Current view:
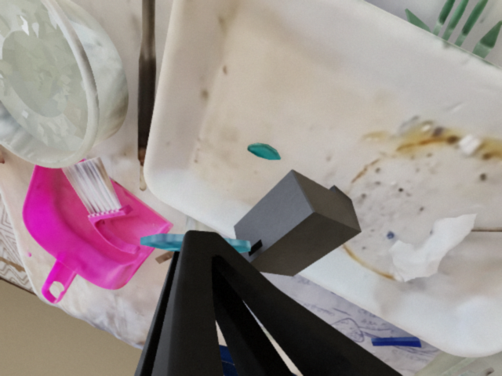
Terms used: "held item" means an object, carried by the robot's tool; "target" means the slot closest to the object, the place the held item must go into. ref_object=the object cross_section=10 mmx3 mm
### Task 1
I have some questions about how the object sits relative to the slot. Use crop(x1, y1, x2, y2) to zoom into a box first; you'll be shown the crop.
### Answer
crop(190, 190, 290, 290)
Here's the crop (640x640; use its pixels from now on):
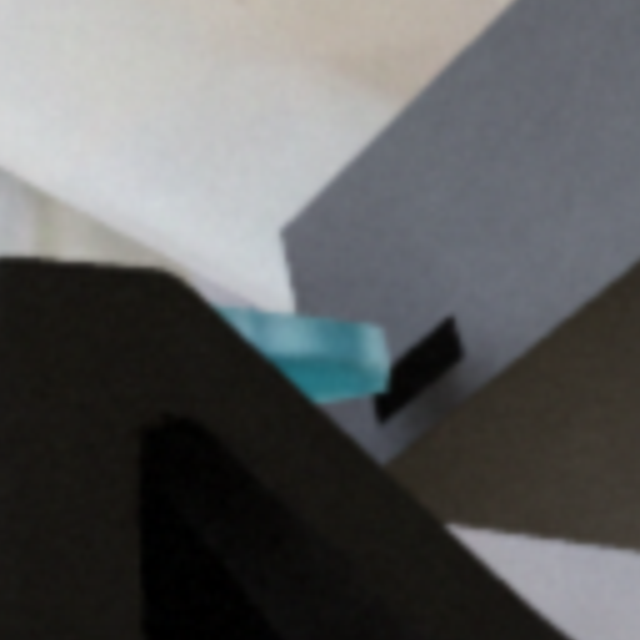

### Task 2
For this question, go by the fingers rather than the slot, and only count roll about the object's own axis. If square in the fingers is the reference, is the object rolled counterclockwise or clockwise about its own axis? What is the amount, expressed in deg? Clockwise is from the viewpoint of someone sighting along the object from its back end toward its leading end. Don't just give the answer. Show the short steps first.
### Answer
Across its leading end, its midline runs from (381, 351) to (391, 387)
Square in the fingers, that would run from (379, 354) to (393, 385)
So it's rolled about 11° clockwise
Answer: 11 deg clockwise

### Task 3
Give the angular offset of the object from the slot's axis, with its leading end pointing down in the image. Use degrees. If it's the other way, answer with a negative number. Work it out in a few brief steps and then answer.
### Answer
Leading end at (386, 369)
10 mm back along its center line: (282, 362)
If it were straight, that would be at (283, 346)
The difference has a component of 14.9 px down in the image
At about 14.11 px/mm, that's 14.9 / 14.11 = 1.1 mm
Its back end leans asin(1.1 / 10) = 6° that way, so its leading end points up in the image
Answer: -6

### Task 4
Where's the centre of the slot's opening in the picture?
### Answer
(415, 370)

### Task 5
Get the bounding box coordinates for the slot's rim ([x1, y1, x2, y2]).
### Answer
[369, 313, 464, 427]

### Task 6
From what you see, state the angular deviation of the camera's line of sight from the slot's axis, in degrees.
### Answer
50

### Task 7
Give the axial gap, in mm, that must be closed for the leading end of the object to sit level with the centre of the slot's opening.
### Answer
3.0 mm

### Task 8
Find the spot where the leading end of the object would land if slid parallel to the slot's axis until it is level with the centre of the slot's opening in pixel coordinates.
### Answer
(415, 375)

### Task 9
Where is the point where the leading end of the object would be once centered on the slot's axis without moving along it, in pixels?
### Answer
(386, 364)
